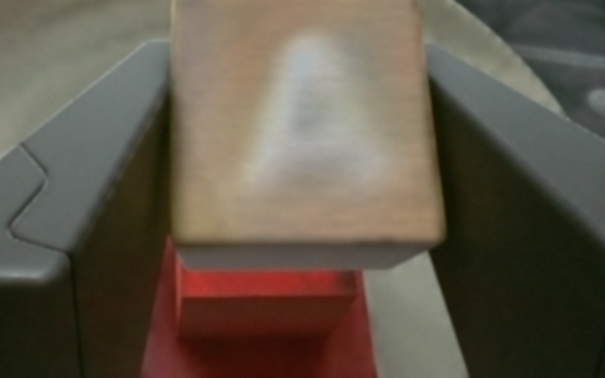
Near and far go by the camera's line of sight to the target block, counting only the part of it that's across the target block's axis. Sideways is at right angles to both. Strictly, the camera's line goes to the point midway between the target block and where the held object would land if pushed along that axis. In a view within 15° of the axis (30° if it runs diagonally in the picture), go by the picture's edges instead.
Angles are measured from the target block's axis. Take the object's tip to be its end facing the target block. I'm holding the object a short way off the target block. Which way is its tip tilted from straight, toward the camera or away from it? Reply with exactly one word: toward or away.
away
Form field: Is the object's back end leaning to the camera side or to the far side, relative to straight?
The back end leans 13.1° to the camera side.
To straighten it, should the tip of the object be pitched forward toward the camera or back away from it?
The tip should be pitched forward toward the camera.
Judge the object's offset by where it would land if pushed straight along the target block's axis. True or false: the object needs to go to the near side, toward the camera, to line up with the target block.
False
